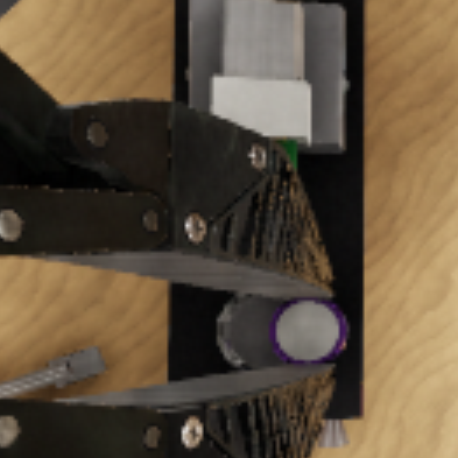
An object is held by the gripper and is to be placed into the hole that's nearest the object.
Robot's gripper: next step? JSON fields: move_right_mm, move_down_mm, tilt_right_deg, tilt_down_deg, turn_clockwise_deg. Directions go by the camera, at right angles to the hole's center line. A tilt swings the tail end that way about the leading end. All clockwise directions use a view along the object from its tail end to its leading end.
{"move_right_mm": -11.4, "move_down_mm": -0.2, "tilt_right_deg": 0, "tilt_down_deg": 1, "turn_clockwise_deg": 0}
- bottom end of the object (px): [311, 331]
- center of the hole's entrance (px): [264, 330]
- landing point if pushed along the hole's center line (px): [311, 331]
